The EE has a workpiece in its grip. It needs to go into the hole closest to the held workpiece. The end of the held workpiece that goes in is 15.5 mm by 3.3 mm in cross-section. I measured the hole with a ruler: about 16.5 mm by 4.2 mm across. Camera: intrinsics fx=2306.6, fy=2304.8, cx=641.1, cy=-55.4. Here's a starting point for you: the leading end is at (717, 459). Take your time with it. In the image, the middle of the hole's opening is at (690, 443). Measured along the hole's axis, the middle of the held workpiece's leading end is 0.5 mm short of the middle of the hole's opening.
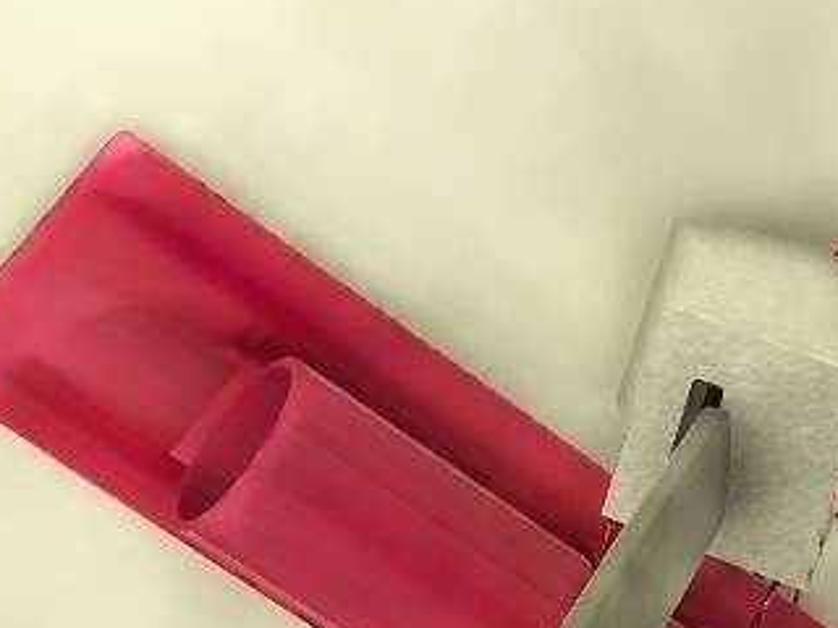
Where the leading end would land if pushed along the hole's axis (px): (718, 458)

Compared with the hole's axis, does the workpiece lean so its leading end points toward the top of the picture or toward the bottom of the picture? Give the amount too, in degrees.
0°

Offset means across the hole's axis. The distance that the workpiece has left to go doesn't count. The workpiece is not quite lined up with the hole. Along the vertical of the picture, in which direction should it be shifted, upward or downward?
Upward

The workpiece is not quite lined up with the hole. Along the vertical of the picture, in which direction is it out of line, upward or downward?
Downward
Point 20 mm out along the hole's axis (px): (658, 490)
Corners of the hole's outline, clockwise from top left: (693, 376), (725, 388), (687, 509), (655, 498)
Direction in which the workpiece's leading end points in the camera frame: [0.20, -0.06, 0.98]
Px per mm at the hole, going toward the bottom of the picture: 7.8

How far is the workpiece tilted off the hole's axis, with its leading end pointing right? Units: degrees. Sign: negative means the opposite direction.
-1

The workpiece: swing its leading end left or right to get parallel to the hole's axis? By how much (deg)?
Right, 1°
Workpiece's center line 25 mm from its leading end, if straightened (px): (678, 521)

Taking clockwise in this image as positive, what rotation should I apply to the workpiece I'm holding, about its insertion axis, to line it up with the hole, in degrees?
+14°
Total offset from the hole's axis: 4 mm
